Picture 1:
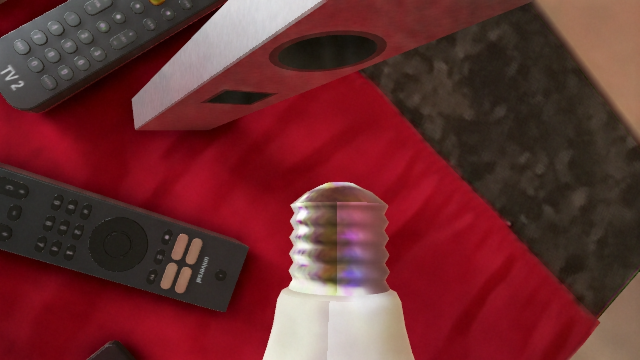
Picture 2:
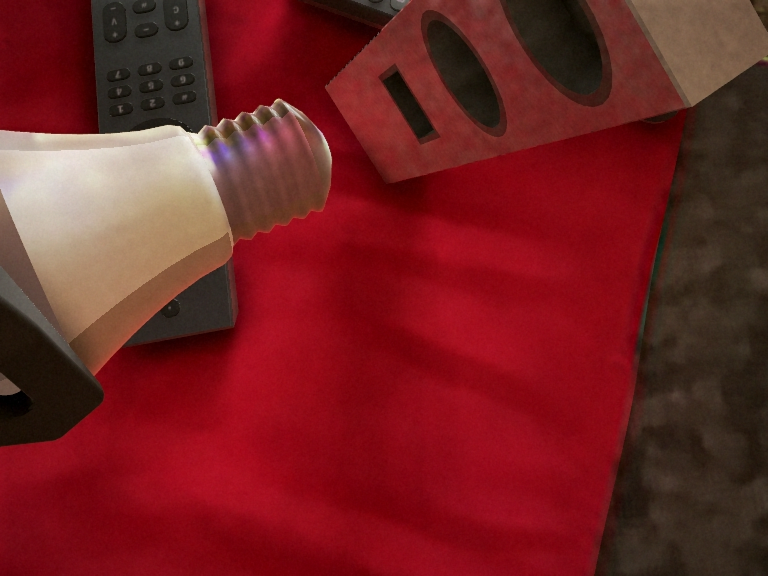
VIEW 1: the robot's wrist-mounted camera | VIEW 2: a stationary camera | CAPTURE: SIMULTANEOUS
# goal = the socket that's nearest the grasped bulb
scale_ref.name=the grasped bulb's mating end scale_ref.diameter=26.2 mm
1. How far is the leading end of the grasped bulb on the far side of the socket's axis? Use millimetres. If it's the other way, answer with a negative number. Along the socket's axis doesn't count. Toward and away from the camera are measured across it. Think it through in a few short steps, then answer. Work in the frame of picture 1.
Picture 1: leading end at [339, 184], socket at [327, 54]
Picture 2: leading end at [323, 146], socket at [462, 74]
Let g be the gap along the axis, d the offset away from picture 1's camera, and s the offset to the right in picture 1
s ≈ -0.3 mm
In picture 1 it looks 33.6 mm out along the axis: 0.95 g + 0.31 d = 33.6
In picture 2 it looks -3.4 mm across the axis (down is positive): 0.66 d + 0.75 s = -3.4
Solving: g = 36.9 mm, d = -4.8 mm
Answer: -4.8

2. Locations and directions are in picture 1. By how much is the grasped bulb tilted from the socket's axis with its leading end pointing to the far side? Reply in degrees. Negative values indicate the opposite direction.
11
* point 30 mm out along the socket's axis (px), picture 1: [337, 159]
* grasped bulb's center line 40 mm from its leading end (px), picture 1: [338, 339]
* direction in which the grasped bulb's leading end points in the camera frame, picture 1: [0.01, -0.99, 0.16]
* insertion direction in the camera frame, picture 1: [-0.10, -0.99, -0.02]
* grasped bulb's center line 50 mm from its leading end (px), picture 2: [107, 229]
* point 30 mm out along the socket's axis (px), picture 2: [355, 144]
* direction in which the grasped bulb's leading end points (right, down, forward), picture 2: [0.89, -0.38, 0.24]
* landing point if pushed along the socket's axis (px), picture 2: [459, 59]
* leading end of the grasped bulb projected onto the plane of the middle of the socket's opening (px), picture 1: [326, 48]

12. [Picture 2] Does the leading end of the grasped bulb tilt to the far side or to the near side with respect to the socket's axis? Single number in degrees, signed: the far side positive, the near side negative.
4

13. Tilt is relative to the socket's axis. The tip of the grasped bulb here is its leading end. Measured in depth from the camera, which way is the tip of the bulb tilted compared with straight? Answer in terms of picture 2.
Away from the camera
